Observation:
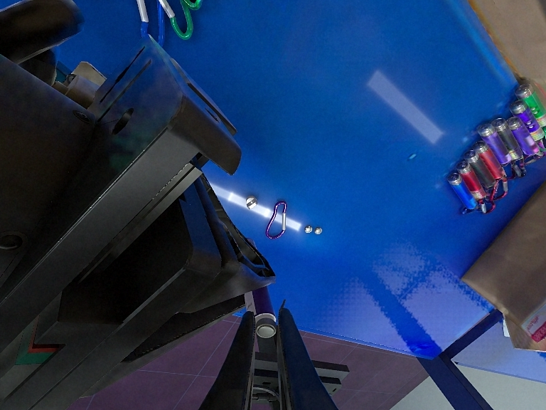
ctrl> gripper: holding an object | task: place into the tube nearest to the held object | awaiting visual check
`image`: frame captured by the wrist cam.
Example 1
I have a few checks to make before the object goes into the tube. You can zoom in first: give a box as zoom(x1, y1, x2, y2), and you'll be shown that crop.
zoom(220, 280, 320, 380)
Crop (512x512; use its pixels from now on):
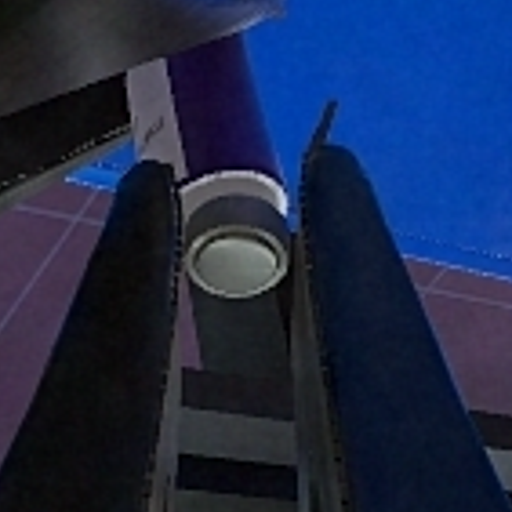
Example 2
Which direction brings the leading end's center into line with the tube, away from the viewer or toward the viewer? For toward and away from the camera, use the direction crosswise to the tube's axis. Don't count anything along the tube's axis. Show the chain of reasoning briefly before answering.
Leading end at (237, 229), tube at (220, 218)
Gap along the axis ≈ 5.9 mm
Pushed straight in, it lands at (224, 169)
Its miss has a component of 45.7 px toward the viewer
Scale that way ≈ 7.37 px/mm
Offset = 45.7 / 7.37 = 6.2 mm
So: Away
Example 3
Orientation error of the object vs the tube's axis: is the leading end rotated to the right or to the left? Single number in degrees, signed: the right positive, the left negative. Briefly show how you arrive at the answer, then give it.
Leading end at (237, 229)
10 mm back along its center line: (235, 344)
If it were straight, that would be at (262, 347)
The difference has a component of 25.8 px to the left
At about 13.37 px/mm, that's 25.8 / 13.37 = 1.9 mm
Its rear end leans asin(1.9 / 10) = 11° that way, so its leading end points to the right
So: 11
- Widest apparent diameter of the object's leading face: 105 px
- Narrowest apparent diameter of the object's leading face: 75 px
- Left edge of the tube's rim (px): (161, 234)
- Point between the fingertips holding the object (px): (240, 202)
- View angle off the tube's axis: 54 degrees
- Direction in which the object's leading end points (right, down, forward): [-0.01, -0.39, 0.92]
